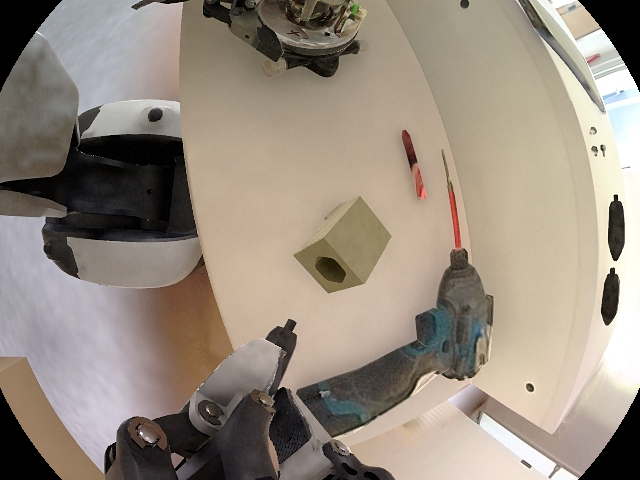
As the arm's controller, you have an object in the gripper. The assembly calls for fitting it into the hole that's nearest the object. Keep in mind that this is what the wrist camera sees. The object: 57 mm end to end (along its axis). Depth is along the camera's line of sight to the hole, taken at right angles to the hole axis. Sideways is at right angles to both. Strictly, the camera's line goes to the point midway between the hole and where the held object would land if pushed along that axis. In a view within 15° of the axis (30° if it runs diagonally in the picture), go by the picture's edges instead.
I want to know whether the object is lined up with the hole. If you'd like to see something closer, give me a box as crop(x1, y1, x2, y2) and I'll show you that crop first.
crop(240, 220, 400, 380)
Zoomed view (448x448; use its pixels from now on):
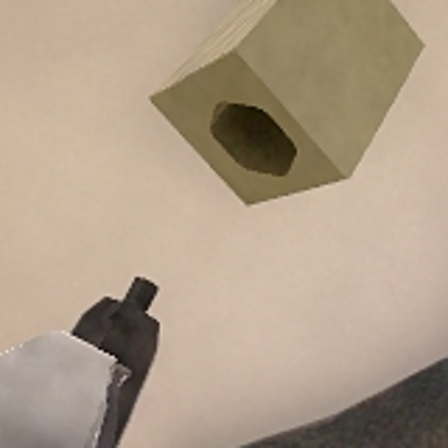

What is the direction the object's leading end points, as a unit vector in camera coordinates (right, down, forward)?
[0.38, -0.68, 0.62]

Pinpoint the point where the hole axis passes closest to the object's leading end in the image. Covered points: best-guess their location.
[155, 265]

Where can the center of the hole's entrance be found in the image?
[251, 140]

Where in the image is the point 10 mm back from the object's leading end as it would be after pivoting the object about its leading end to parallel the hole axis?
[117, 322]

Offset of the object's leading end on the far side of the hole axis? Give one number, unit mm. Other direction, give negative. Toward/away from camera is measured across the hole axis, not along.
11

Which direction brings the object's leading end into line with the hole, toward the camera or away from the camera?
Toward

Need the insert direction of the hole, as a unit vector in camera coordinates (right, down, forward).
[0.52, -0.58, 0.62]

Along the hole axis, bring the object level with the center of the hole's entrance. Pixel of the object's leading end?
[238, 164]

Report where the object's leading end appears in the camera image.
[147, 284]

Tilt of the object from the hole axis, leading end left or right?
Left

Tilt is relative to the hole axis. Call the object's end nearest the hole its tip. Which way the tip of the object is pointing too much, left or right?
It points too much to the left.
